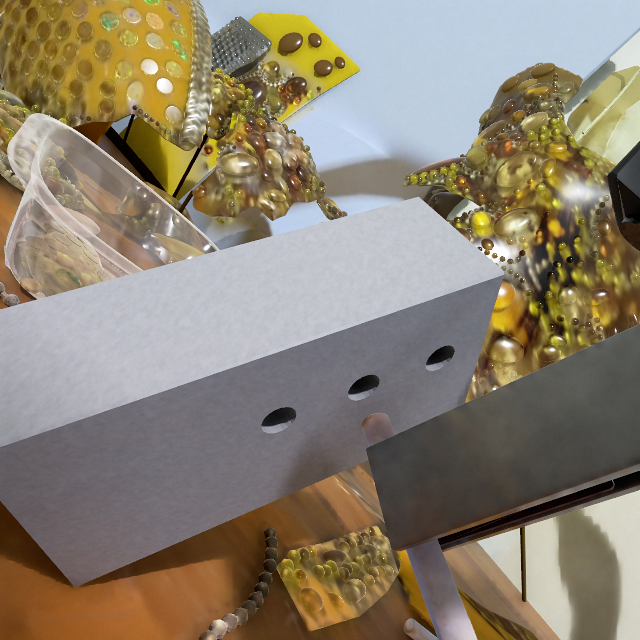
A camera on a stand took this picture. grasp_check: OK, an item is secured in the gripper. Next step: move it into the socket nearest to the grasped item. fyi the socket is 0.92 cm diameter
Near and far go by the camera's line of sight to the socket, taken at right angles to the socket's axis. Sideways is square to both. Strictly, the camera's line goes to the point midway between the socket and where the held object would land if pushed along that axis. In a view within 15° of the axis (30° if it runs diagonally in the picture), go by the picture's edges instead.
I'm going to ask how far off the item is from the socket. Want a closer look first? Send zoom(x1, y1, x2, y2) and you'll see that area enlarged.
zoom(330, 350, 440, 460)
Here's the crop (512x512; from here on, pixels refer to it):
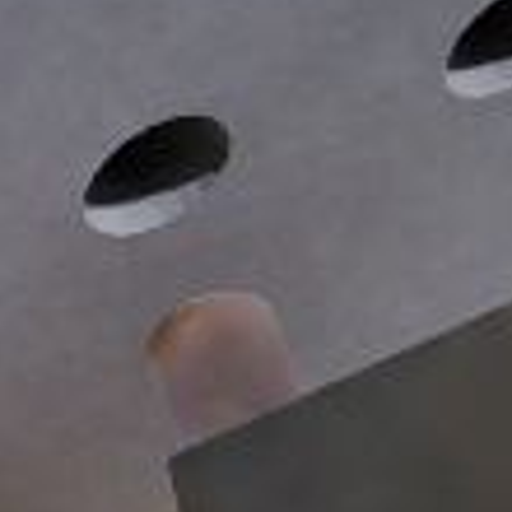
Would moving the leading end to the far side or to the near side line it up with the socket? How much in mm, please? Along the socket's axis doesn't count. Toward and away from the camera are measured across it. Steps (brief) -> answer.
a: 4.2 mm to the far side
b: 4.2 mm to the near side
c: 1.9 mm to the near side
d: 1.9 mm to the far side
Leading end at [205, 323], socket at [157, 176]
Gap along the axis ≈ 6.8 mm
Pushed straight in, it lands at [145, 232]
Its miss has a component of 39.8 px to the far side
Scale that way ≈ 9.52 px/mm
Offset = 39.8 / 9.52 = 4.2 mm
Final answer: b
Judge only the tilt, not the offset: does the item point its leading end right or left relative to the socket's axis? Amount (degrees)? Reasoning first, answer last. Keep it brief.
Leading end at [205, 323]
10 mm back along its center line: [269, 490]
If it were straight, that would be at [301, 468]
The difference has a component of 39.3 px left
At about 19.33 px/mm, that's 39.3 / 19.33 = 2.0 mm
Its rear end leans asin(2.0 / 10) = 12° that way, so its leading end points right
Final answer: 12 degrees right
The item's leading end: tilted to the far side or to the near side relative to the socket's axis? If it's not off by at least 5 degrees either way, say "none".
none
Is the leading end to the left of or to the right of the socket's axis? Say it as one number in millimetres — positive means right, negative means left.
-2.3
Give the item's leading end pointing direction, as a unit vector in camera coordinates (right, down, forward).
[-0.27, -0.75, 0.60]
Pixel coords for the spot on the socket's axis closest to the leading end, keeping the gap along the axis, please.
[219, 267]
